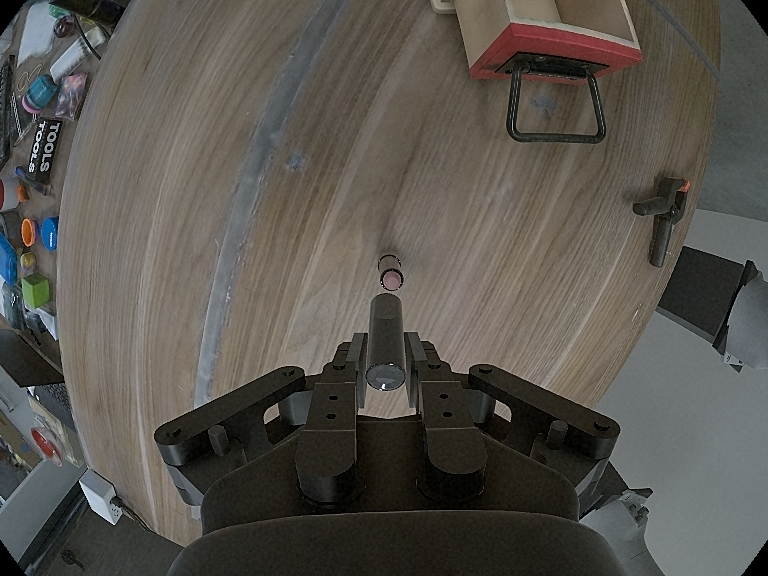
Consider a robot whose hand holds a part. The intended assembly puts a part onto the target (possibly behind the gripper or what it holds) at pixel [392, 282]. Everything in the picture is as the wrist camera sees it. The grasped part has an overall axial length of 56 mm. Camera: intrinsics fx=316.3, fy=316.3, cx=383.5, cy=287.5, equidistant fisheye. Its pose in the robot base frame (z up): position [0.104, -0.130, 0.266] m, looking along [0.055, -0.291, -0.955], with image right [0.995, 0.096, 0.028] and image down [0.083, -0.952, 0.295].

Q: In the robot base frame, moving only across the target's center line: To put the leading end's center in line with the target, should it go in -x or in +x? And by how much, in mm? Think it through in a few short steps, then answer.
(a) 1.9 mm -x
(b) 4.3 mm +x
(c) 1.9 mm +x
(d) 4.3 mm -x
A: Move right ≈ 5.9 mm, along [0.97, 0.23, 0.00]
Move away from the camera ≈ -6.2 mm, along [0.23, -0.97, 0.00]
x: 5.9 × 0.97 + -6.2 × 0.23 = 4.3 mm
So: b

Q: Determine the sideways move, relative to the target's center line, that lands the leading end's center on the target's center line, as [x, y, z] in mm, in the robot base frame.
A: [4.3, 7.4, 0.0]

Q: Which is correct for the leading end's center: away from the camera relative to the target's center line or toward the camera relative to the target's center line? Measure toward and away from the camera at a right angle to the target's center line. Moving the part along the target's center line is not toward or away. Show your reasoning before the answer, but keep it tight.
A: Leading end at [386, 306], target at [392, 282]
Gap along the axis ≈ 25.2 mm
Pushed straight on, it lands at [384, 293]
Its miss has a component of 9.1 px away from the camera
Scale that way ≈ 1.47 px/mm
Offset = 9.1 / 1.47 = 6.2 mm
So: Away

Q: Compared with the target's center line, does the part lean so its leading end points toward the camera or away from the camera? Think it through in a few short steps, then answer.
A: Leading end at [386, 306]
50 mm back along its center line: [386, 368]
If it were straight, that would be at [390, 347]
The difference has a component of 21.6 px away from the camera
At about 1.95 px/mm, that's 21.6 / 1.95 = 11.1 mm
Its tail end leans asin(11.1 / 50) = 13° that way, so its leading end points toward the camera
So: Toward

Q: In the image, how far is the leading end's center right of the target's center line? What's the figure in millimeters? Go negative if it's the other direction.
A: -5.9

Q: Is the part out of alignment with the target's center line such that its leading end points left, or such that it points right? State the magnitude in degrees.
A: Right, 4 degrees

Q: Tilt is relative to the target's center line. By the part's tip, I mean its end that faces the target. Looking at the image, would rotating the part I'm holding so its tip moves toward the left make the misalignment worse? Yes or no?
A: No

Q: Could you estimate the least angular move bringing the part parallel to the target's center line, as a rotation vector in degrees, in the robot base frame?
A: [-13, 1, 0]

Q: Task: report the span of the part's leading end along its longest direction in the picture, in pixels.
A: 32 px

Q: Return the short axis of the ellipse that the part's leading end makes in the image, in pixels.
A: 27 px

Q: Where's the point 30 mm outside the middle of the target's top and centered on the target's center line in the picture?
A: [395, 297]

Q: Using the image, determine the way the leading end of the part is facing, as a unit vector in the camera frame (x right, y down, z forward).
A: [0.01, -0.51, 0.86]
